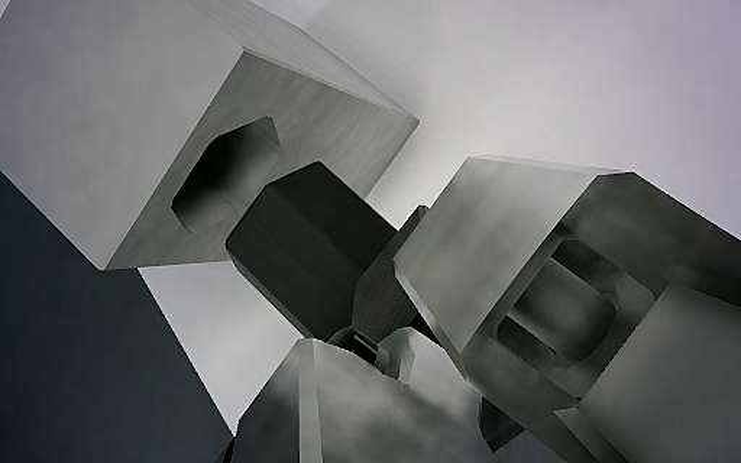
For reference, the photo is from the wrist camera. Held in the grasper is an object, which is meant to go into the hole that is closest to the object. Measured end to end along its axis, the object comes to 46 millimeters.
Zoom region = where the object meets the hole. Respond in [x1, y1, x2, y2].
[90, 80, 380, 370]
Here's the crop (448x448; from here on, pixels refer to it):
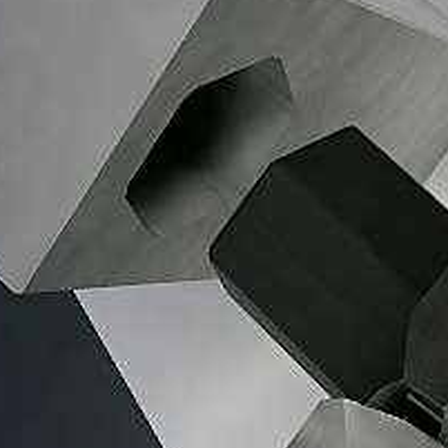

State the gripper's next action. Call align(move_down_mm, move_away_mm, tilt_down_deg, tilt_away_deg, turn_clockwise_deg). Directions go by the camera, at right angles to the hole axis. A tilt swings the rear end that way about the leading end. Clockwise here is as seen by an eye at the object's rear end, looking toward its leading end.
align(0.4, -0.1, -2, -1, 0)

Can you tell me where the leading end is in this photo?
(285, 206)

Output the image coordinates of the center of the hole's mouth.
(215, 149)

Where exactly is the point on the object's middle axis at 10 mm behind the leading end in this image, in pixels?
(352, 270)

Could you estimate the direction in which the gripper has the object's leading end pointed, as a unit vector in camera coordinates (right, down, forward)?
[-0.71, -0.65, 0.28]

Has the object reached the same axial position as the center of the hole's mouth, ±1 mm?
no

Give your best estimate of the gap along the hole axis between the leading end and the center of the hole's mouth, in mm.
10

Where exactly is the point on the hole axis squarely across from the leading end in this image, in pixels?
(282, 208)

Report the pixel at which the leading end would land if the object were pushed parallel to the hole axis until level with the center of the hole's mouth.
(218, 147)
